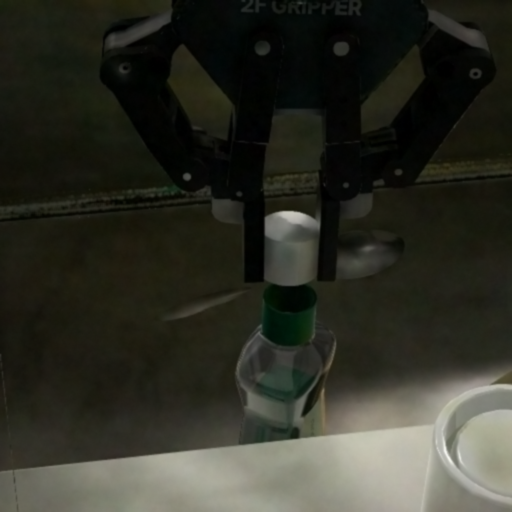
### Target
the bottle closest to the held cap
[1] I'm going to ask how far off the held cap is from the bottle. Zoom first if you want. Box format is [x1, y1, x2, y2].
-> [220, 190, 370, 340]
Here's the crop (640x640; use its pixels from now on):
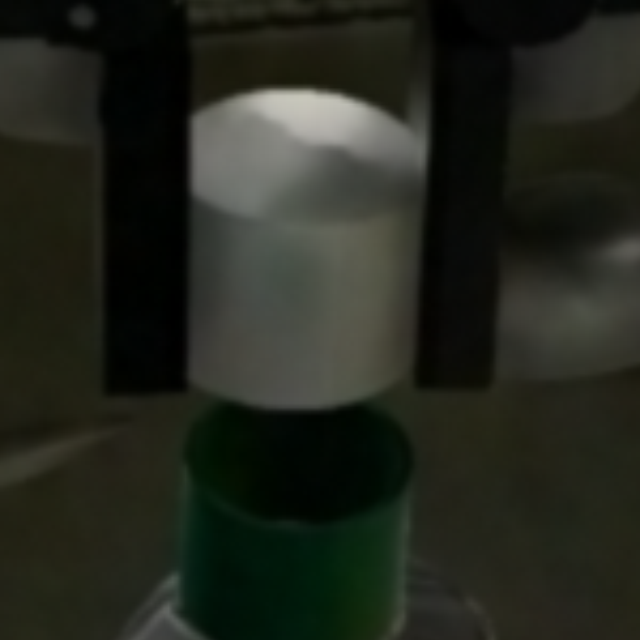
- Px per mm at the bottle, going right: 11.3
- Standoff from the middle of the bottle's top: 12.2 mm

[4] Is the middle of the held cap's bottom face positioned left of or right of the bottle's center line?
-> Left

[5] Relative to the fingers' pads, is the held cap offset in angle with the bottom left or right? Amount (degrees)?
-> 0°
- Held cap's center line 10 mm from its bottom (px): (293, 240)
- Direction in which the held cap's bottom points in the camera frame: [-0.04, 0.83, 0.55]
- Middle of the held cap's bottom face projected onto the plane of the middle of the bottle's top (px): (282, 441)

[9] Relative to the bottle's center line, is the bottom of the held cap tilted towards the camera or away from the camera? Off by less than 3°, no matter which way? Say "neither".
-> Towards

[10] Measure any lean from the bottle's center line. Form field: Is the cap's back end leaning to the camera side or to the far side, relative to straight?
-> The back end leans 6° to the far side.

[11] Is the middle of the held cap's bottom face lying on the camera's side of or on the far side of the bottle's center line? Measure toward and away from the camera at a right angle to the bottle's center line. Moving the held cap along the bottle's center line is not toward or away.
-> Far side

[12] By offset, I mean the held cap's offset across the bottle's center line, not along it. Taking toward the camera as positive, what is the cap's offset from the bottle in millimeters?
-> -1.8 mm
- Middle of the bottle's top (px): (298, 455)
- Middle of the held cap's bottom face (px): (288, 336)
